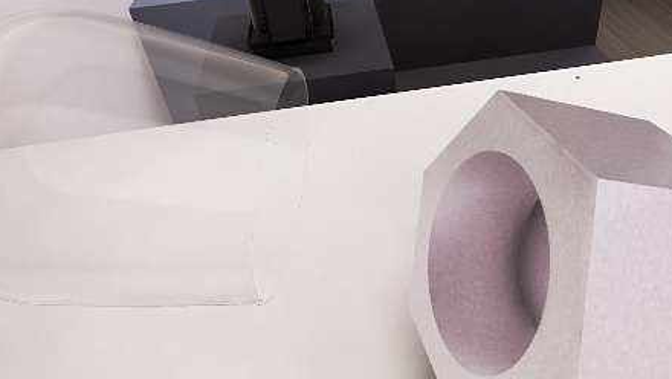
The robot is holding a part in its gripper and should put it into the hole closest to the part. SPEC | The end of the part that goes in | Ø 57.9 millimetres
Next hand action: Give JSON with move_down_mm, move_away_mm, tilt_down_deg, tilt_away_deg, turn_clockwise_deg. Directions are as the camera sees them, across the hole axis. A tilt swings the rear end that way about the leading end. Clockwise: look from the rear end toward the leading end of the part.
{"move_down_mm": 14.0, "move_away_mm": 2.5, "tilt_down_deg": 1, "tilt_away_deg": 0, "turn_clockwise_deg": 0}
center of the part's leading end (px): (277, 183)
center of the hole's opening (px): (477, 258)
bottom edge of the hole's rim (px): (469, 372)
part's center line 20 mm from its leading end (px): (185, 171)
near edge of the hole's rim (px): (549, 271)
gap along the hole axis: 57 mm
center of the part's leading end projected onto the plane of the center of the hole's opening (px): (486, 207)
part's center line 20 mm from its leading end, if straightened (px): (185, 173)
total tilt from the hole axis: 1.2°
